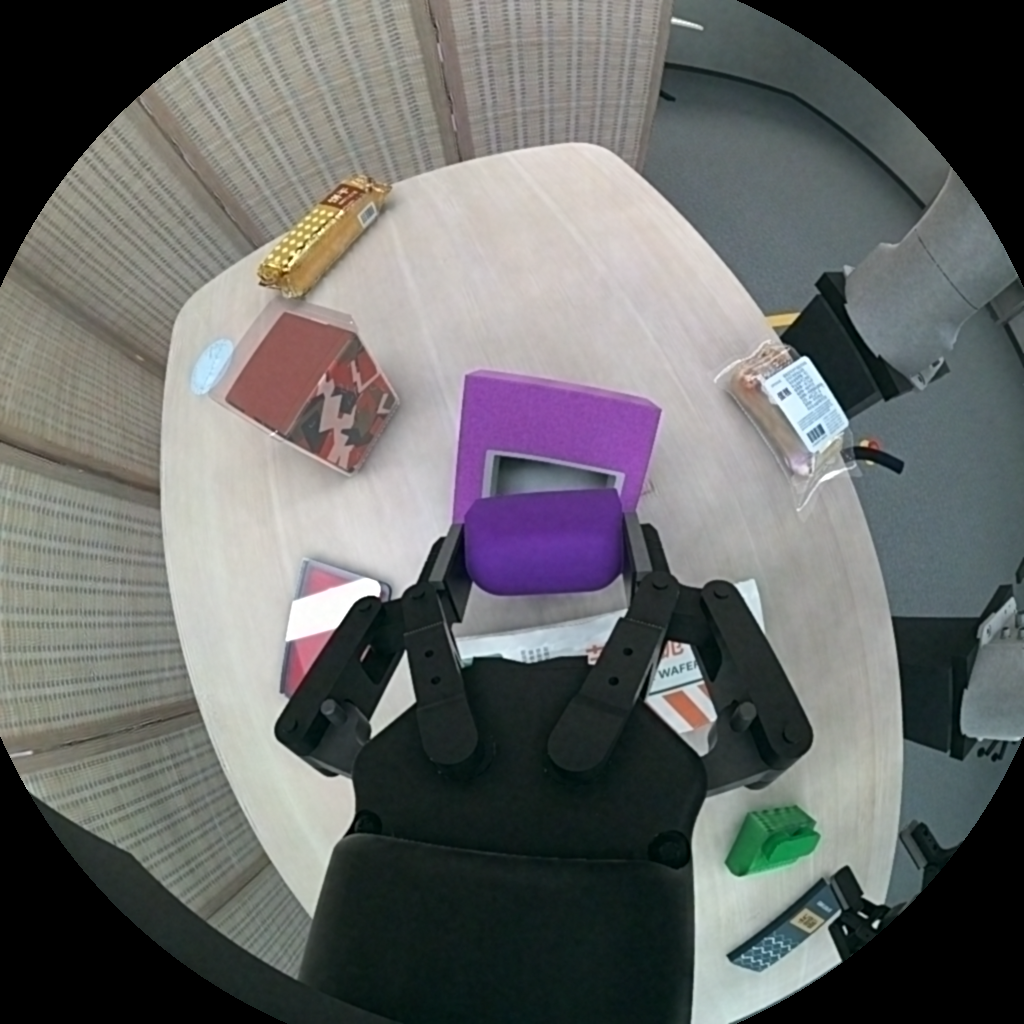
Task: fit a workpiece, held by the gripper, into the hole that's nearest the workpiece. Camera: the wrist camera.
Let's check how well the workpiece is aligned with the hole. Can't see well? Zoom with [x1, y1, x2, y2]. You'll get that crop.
[450, 420, 660, 630]
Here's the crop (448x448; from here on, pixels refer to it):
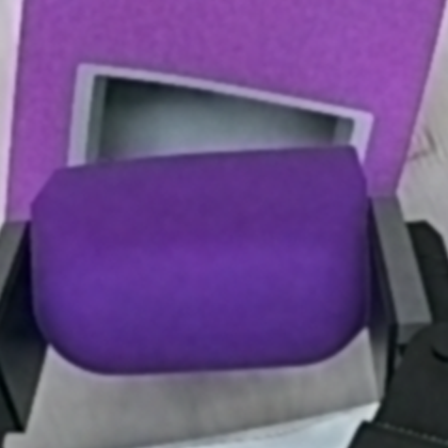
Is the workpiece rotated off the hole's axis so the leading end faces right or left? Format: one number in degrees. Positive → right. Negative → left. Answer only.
0
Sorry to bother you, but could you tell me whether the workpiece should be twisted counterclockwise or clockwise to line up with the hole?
Clockwise
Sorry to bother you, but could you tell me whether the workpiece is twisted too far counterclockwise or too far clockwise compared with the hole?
Counterclockwise
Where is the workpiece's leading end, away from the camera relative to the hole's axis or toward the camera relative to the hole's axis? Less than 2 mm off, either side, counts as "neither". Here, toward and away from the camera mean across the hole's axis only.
neither
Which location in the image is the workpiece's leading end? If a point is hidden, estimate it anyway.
(209, 221)
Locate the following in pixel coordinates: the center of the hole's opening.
(215, 156)
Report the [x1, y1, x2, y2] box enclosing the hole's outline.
[79, 70, 357, 237]
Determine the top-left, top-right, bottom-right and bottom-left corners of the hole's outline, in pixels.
(94, 70), (357, 117), (326, 237), (79, 193)
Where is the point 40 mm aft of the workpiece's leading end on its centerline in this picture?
(196, 321)
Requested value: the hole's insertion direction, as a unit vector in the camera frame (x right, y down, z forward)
[0.13, -0.42, 0.90]
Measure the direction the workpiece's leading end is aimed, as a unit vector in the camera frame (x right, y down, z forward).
[0.14, -0.38, 0.91]
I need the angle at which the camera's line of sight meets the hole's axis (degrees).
22°
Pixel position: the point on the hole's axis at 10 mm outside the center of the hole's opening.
(213, 172)
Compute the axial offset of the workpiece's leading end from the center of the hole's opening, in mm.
37 mm
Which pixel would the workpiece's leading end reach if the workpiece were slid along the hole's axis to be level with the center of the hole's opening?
(216, 154)
